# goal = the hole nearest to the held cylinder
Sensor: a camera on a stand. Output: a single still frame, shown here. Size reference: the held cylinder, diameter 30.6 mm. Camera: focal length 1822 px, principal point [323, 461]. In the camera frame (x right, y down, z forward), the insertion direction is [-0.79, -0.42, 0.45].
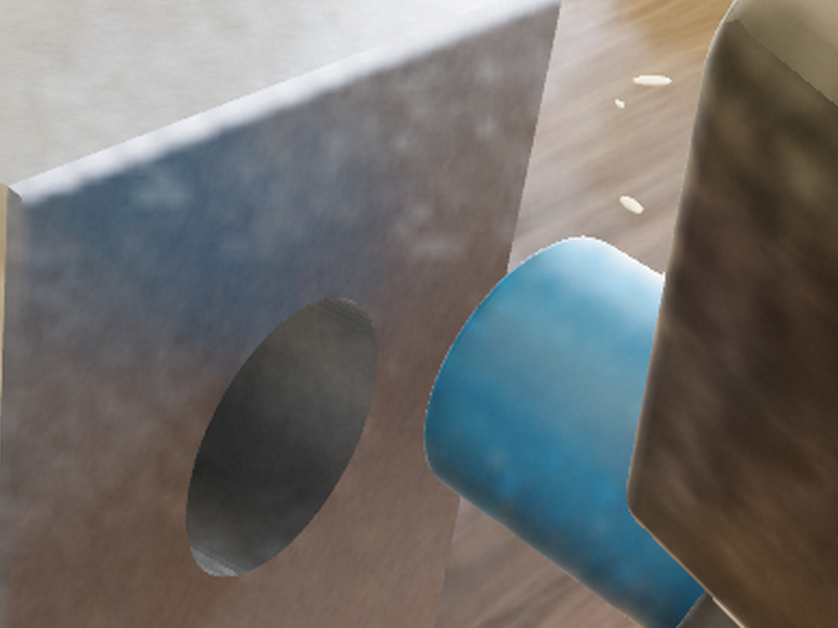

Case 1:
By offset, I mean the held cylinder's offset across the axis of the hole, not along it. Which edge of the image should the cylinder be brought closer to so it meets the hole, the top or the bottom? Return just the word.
bottom
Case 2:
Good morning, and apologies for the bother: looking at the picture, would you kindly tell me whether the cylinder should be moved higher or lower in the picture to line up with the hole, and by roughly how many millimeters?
Lower, by 18.3 mm
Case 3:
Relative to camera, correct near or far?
Near
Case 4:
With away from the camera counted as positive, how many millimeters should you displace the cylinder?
-11.5 mm
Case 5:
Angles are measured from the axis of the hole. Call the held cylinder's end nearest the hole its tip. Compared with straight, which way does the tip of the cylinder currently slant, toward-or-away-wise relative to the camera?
Away from the camera
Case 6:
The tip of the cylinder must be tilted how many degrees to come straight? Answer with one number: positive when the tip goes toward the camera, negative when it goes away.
+6°
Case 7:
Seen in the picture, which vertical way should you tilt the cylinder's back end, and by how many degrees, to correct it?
Up, 8°
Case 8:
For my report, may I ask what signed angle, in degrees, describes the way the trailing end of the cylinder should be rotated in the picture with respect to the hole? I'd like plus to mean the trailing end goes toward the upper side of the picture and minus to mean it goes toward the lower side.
+8°
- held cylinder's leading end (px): [520, 362]
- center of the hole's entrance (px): [286, 440]
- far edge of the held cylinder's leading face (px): [573, 396]
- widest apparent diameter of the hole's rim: 307 px
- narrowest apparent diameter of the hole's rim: 142 px
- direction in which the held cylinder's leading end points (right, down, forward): [-0.68, -0.52, 0.52]
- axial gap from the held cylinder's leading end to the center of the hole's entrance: 15.1 mm
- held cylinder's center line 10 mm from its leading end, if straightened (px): [601, 399]
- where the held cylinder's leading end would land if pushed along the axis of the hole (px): [405, 308]
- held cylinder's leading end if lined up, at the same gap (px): [402, 501]
